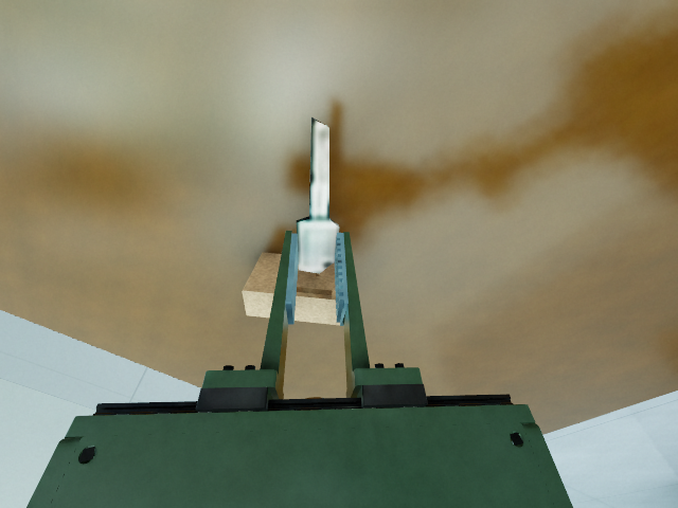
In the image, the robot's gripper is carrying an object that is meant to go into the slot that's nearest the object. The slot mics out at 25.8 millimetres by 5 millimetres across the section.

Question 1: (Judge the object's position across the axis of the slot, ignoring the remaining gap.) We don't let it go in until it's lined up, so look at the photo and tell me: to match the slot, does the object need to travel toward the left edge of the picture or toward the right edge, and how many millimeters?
Toward the left edge, 2 mm
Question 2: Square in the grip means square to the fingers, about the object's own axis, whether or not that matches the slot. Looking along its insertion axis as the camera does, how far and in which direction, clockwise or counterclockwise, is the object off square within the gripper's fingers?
It's 6° counterclockwise off square in the fingers.
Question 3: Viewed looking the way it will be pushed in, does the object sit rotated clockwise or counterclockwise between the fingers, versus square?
counterclockwise
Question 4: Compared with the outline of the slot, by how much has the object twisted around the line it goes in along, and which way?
Anticlockwise, 13°.
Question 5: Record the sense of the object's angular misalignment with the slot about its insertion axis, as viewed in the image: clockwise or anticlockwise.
anticlockwise
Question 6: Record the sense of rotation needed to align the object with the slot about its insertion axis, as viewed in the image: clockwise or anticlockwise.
clockwise
